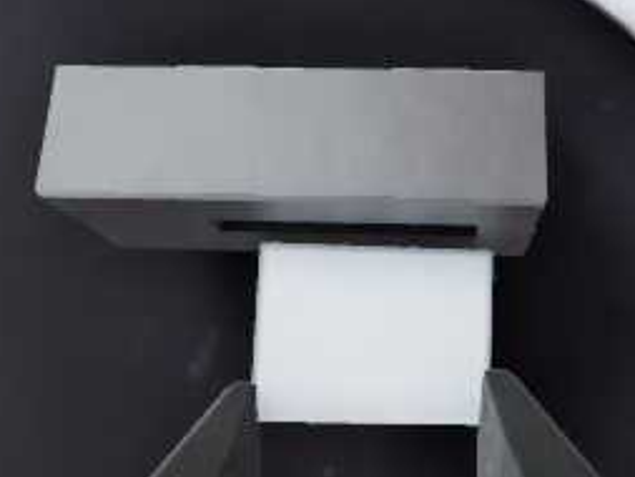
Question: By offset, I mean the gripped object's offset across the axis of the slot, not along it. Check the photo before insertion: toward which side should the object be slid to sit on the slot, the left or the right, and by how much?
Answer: The left, 3.8 mm
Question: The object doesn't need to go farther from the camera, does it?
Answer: No, it doesn't.
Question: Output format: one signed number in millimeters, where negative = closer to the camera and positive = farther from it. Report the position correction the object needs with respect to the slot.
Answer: -2.2
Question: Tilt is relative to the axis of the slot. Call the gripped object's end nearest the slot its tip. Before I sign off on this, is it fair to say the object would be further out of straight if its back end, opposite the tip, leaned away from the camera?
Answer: Yes
